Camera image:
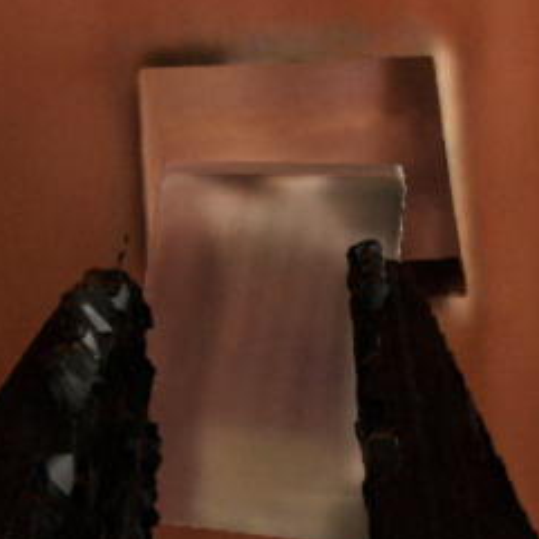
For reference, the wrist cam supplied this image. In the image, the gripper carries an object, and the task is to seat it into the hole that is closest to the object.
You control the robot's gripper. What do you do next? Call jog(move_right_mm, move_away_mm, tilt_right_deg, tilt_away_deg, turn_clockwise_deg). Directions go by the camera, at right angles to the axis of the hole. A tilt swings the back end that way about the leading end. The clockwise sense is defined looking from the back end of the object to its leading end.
jog(0.0, -0.7, 0, 12, 0)

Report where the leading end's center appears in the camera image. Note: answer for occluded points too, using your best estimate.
(264, 331)

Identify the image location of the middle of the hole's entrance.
(292, 186)

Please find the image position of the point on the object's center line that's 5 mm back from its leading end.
(260, 351)

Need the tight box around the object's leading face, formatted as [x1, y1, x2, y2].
[131, 141, 403, 514]

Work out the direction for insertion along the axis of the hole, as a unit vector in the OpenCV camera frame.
[0.07, -0.34, 0.94]

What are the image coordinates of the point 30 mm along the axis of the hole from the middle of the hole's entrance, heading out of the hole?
(264, 333)

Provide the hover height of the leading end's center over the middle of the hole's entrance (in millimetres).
28

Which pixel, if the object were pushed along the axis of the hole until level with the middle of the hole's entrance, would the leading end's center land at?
(291, 192)
